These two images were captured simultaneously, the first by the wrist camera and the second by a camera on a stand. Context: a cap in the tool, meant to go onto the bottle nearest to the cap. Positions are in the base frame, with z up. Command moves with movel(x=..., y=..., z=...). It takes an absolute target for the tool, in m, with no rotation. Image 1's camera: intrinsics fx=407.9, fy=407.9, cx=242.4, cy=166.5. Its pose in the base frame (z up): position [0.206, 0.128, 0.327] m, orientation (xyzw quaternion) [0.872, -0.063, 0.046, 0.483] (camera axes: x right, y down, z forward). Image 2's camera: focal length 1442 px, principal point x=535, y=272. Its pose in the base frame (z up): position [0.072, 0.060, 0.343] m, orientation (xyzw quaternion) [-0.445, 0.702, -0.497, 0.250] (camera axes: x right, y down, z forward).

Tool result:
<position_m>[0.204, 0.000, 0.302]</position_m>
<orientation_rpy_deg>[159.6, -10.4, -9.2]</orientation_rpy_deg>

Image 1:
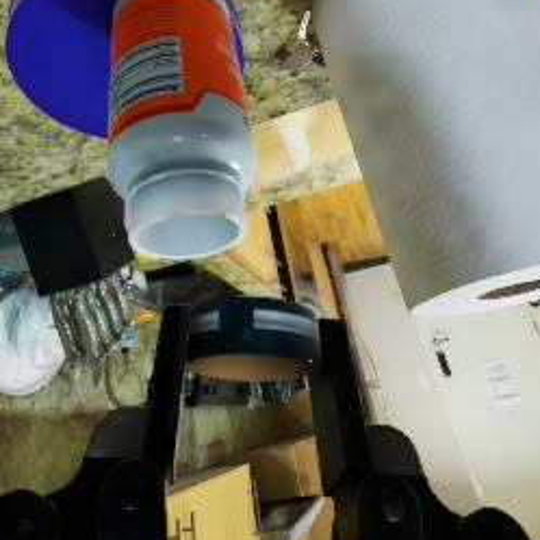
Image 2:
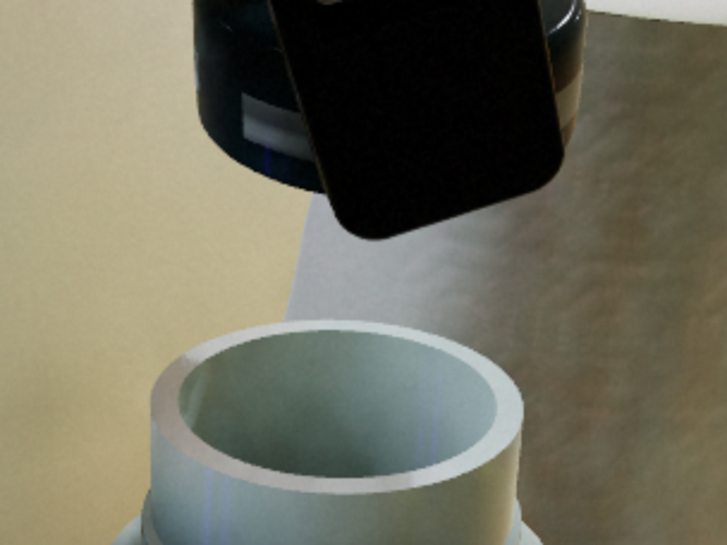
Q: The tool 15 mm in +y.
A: movel(x=0.204, y=0.015, z=0.302)
